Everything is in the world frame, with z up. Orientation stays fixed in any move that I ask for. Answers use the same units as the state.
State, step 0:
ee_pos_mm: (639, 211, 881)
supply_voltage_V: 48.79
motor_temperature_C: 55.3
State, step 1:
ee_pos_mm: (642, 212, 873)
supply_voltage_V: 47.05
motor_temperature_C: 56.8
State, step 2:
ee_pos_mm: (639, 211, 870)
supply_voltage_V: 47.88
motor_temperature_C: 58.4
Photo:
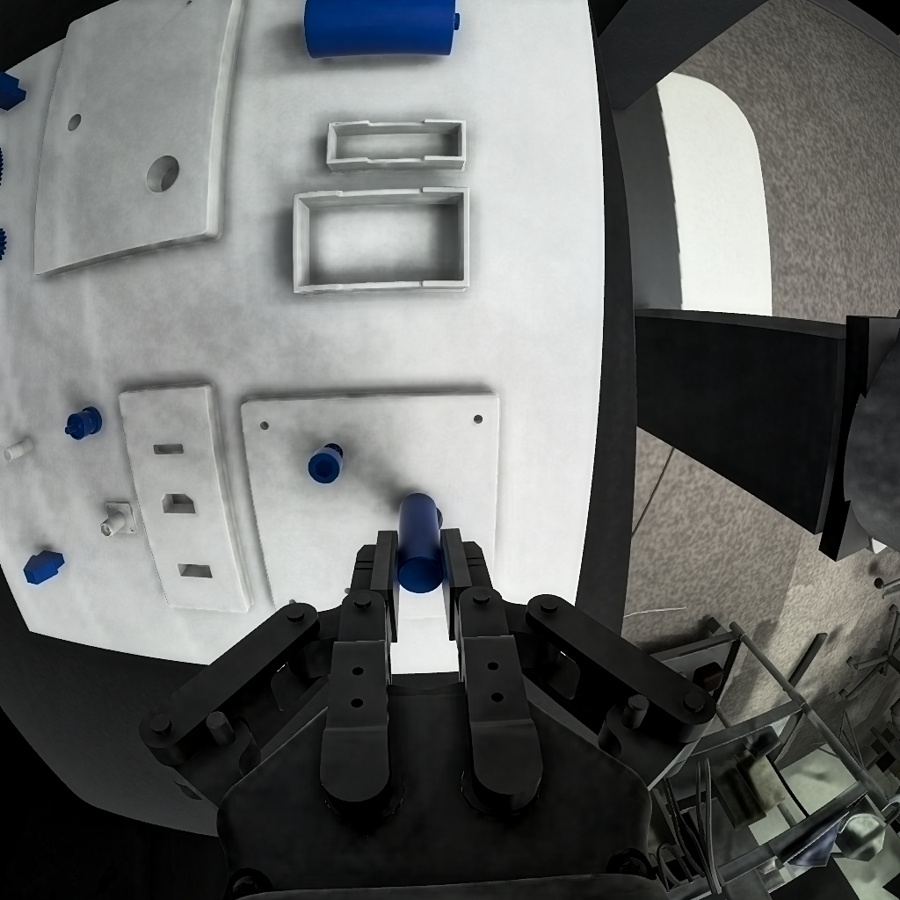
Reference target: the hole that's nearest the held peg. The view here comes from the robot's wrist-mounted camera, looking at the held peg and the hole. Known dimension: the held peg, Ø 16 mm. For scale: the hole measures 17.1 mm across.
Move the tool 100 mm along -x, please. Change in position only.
(-100, 0, 0)

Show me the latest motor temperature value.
58.4 C
